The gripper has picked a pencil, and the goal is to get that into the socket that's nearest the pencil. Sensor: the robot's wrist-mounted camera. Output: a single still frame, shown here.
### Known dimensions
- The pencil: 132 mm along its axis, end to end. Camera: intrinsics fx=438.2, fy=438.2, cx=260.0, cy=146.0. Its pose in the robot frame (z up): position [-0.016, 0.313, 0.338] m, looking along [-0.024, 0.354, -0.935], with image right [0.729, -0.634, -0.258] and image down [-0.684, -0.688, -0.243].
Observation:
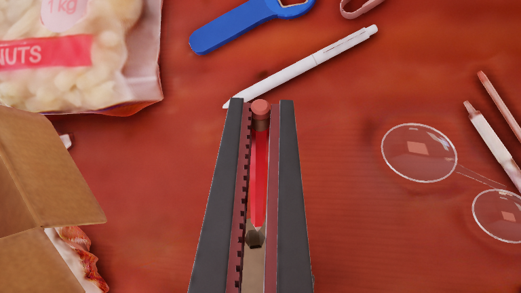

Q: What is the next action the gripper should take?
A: Swing the pencil's back end 3° to the near side, pivoting on its leading end. Shift the pencil 2 mm left and 3 mm to the near side. Then guide it straight in.

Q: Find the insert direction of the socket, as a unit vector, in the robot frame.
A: [-0.32, 0.00, -0.95]

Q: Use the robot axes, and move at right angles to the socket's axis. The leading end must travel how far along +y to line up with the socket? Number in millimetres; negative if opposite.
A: -1

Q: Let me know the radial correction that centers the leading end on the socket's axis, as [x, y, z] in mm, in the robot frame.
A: [-3.4, -1.5, 1.1]

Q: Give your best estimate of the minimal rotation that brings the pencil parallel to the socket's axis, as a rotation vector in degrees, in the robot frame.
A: [1, -3, 0]

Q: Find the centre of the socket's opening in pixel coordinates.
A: (254, 238)

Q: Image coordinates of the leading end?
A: (257, 231)

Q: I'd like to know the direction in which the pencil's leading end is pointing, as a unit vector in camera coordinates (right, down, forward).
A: [-0.01, 0.49, 0.87]

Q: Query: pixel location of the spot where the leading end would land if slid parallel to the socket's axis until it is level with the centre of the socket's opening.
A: (257, 233)

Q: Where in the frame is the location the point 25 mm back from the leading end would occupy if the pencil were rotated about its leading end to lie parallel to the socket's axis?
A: (256, 218)
